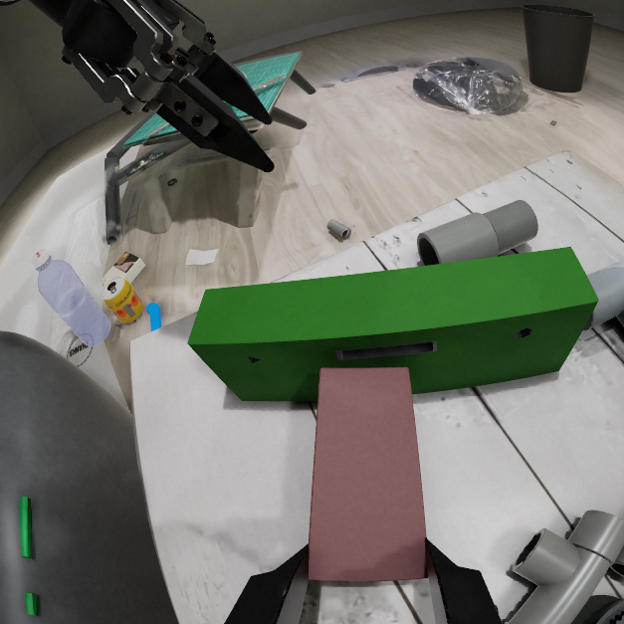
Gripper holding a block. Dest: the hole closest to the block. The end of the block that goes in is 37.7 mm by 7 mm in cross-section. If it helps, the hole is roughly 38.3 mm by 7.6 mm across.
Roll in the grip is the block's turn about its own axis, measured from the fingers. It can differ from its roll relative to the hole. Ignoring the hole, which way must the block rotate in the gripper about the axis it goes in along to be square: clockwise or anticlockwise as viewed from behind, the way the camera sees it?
anticlockwise
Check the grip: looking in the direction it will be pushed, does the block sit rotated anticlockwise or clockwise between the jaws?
It sits rotated clockwise between the jaws.
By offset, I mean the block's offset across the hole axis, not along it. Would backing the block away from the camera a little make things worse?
Yes
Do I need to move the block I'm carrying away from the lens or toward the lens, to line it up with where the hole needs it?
I need to move it toward the lens.
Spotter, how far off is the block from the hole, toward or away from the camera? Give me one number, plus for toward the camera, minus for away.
-4.9 mm
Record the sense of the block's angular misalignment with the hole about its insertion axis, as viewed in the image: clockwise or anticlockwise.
clockwise
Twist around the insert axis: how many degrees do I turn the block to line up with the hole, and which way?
12°, counterclockwise
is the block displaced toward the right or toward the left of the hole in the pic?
toward the left
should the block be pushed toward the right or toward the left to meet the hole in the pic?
toward the right
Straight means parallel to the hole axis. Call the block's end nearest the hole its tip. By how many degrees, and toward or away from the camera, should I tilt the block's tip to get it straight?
4 degrees, away from the camera.
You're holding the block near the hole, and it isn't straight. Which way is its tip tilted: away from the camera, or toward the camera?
toward
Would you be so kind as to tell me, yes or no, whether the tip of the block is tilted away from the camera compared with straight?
No
